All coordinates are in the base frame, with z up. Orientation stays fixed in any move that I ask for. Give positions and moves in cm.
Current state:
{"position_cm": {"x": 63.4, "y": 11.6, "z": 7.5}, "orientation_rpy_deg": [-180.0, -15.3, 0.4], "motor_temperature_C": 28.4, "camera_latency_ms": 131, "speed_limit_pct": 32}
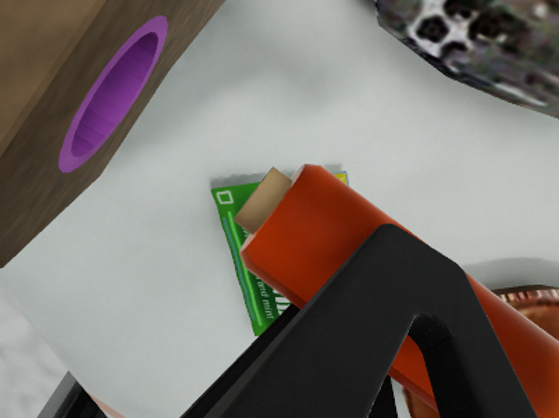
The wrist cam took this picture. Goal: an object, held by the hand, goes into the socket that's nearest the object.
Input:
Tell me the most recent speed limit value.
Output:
32%
